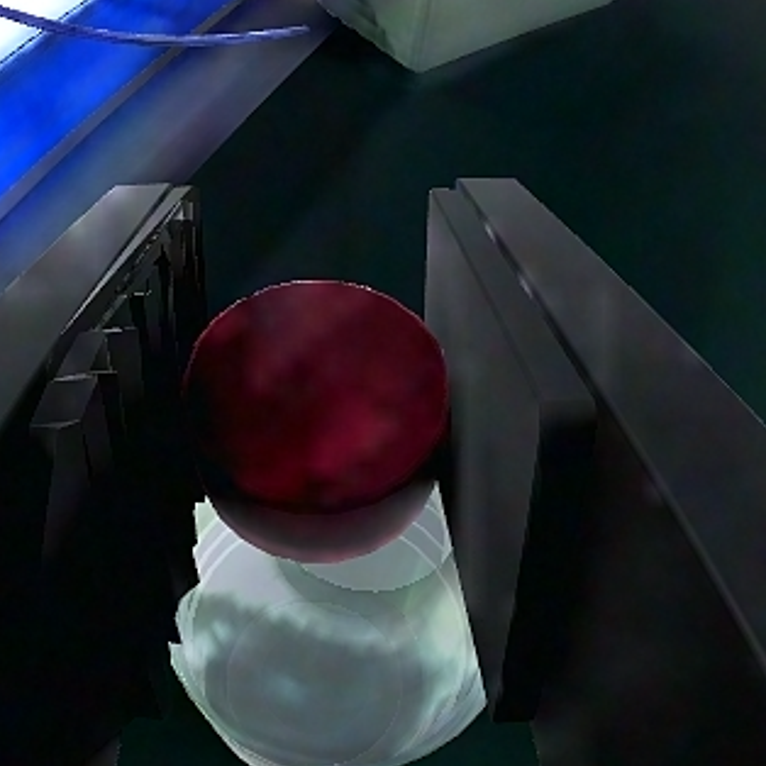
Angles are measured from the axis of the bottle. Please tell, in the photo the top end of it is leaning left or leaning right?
left

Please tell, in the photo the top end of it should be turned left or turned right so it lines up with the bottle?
right

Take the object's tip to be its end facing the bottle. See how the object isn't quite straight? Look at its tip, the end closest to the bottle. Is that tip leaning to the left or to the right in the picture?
Right

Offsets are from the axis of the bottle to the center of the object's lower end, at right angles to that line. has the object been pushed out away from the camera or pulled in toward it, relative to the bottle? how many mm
pushed out away from the camera, 0.9 mm

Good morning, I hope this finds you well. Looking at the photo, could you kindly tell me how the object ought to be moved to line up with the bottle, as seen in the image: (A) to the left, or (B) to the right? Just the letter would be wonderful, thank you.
B

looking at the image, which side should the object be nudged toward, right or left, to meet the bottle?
right

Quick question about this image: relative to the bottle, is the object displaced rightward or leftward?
It's displaced leftward.
